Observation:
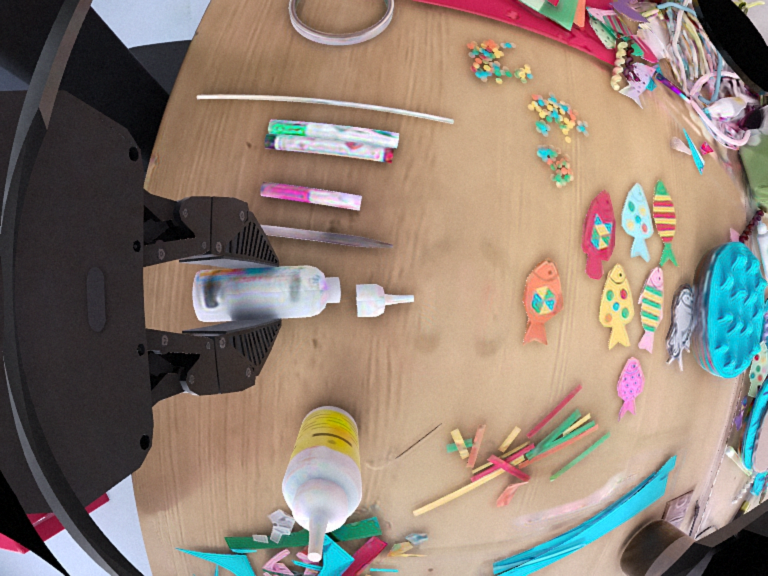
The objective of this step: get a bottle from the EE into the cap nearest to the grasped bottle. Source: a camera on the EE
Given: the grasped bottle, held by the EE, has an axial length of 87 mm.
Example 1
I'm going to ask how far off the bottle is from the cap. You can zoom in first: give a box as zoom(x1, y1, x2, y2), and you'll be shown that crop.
zoom(220, 210, 370, 360)
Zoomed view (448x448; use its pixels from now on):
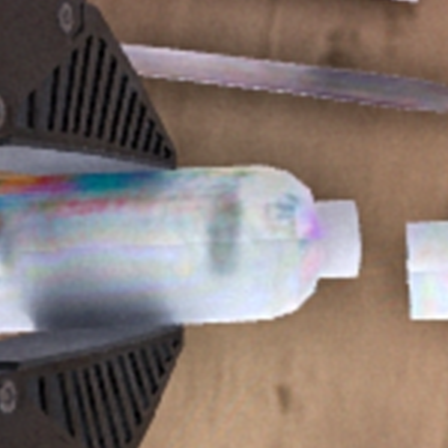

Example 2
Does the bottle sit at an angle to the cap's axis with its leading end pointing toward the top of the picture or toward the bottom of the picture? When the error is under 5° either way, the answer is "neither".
neither

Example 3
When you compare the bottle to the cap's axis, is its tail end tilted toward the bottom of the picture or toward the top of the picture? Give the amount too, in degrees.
1° down

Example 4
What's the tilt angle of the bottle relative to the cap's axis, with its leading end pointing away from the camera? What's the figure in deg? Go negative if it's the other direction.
10

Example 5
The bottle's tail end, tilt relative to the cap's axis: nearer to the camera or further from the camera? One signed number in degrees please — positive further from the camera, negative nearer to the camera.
-10

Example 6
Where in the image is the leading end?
(354, 238)

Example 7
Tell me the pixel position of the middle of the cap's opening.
(409, 271)

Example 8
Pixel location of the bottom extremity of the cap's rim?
(410, 312)

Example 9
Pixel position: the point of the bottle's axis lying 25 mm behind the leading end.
(231, 244)

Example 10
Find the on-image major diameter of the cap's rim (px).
82

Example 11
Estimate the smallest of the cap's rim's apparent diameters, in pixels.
2

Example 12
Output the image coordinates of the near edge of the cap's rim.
(409, 272)

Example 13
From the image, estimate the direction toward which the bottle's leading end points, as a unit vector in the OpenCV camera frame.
[0.96, -0.04, 0.27]

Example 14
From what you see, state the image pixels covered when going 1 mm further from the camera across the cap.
0.1

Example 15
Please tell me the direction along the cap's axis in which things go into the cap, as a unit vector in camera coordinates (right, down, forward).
[0.99, -0.04, 0.10]

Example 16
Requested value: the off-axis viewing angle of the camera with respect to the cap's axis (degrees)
89

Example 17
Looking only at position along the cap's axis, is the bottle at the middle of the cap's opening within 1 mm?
no

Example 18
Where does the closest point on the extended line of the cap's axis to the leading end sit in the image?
(355, 273)

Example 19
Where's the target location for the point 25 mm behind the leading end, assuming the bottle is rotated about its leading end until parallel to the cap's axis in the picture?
(232, 243)

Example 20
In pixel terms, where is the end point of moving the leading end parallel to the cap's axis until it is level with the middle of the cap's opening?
(407, 236)
